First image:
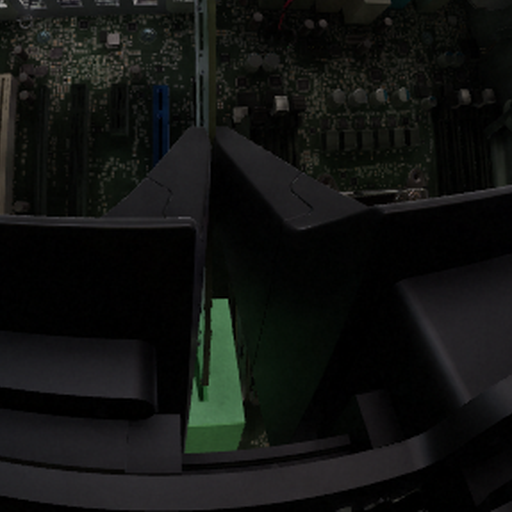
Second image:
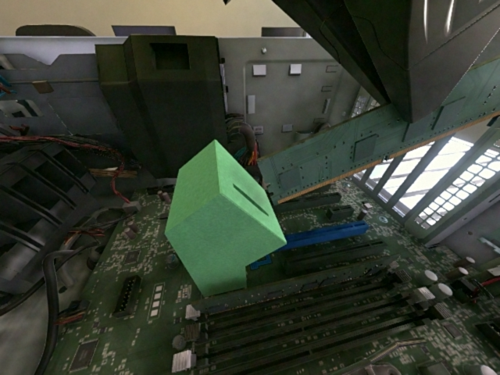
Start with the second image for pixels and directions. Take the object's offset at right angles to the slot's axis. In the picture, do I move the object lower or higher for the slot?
Move it lower in the picture.

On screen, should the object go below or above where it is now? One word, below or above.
below

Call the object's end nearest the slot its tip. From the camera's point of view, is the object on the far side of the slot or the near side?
The near side

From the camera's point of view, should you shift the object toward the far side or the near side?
The far side

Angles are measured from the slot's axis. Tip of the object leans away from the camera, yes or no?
No

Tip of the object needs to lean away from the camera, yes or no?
Yes

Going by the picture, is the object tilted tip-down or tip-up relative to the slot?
tip-up

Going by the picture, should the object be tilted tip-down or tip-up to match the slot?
tip-down

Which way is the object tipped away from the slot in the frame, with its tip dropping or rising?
rising
